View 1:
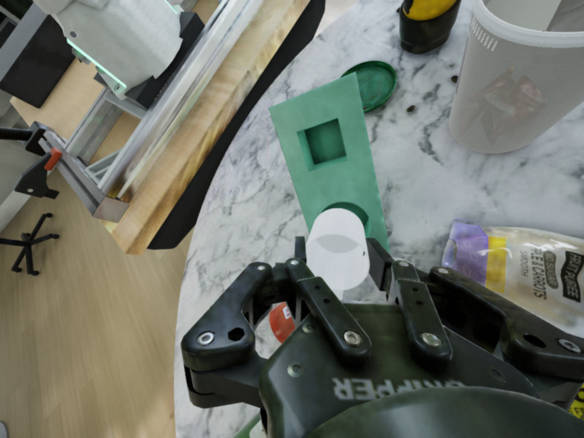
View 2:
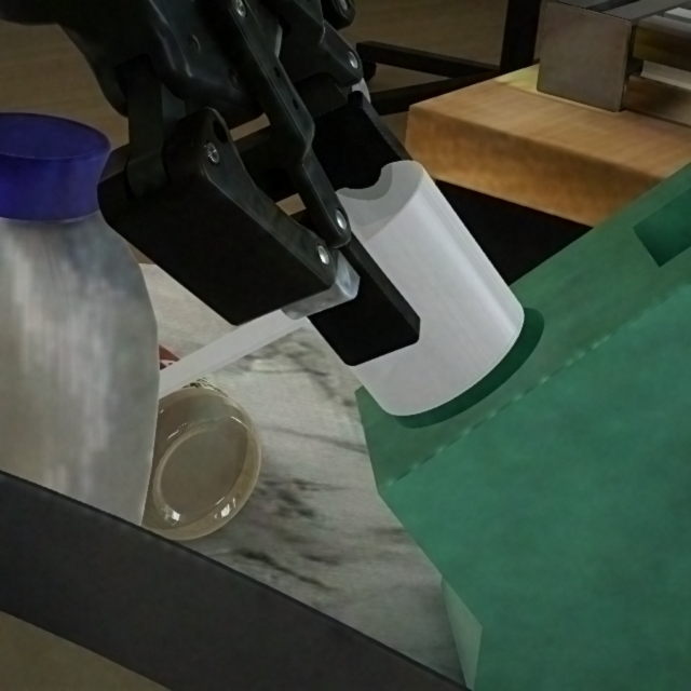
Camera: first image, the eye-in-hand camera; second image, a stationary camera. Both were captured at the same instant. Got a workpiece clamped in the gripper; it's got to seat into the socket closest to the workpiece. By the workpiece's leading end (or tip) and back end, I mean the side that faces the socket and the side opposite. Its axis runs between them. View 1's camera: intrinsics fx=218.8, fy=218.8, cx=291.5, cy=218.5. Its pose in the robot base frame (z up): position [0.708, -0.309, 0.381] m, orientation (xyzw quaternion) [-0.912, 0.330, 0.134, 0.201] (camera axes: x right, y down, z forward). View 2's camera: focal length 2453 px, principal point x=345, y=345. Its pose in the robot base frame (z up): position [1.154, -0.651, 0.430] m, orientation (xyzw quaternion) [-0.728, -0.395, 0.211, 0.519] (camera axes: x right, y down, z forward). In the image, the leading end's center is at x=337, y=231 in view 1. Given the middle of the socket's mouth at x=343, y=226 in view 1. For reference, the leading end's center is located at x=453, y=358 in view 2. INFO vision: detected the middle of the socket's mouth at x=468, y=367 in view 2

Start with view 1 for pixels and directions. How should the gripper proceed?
Shift the workpiece 4.3 mm right and 4.3 mm towards the camera. Then guide it straight in.
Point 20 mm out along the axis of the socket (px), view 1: x=342, y=237
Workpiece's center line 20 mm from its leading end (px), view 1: x=336, y=242
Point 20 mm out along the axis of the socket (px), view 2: x=425, y=309
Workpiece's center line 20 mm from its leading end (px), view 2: x=410, y=302
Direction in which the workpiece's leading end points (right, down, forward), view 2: [0.56, 0.74, 0.37]
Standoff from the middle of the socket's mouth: 2.1 mm
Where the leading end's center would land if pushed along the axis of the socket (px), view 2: x=457, y=364
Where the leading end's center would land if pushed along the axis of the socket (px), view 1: x=337, y=230

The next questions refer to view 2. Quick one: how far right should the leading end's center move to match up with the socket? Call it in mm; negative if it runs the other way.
+1.9
